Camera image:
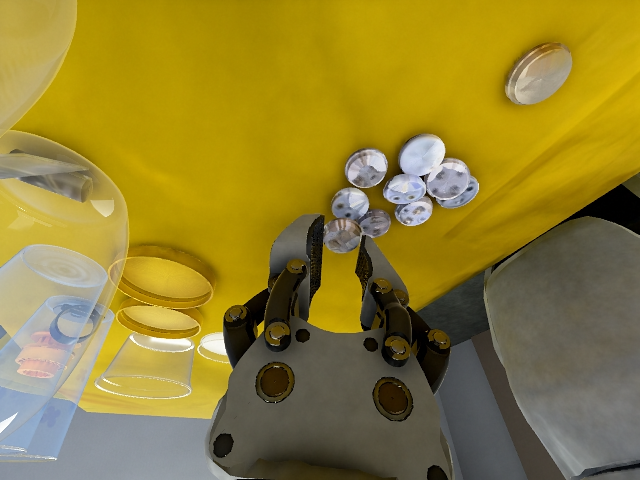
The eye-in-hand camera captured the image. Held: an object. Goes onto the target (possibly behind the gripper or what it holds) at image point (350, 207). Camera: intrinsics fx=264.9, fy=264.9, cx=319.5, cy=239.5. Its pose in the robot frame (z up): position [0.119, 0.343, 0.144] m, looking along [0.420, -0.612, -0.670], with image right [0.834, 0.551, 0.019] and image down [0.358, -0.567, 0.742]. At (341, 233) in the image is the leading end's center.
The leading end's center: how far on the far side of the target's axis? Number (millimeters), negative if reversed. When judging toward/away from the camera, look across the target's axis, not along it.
5.6
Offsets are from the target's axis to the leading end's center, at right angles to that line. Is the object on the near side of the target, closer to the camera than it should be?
No
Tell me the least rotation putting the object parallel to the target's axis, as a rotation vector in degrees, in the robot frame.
[7, 5, 0]
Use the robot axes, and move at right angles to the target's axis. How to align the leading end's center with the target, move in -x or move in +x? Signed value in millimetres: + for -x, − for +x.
-1.8
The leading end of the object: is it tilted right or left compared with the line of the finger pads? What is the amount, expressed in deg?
left, 6.9°
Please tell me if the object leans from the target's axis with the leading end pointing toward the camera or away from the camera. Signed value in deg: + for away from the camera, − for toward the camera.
8.8
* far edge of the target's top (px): (351, 220)
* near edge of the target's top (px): (348, 191)
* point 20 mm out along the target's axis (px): (353, 228)
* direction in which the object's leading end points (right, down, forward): [-0.01, -0.63, 0.78]
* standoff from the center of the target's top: 18.0 mm
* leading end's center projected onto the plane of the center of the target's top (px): (339, 214)
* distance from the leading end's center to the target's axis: 9.5 mm
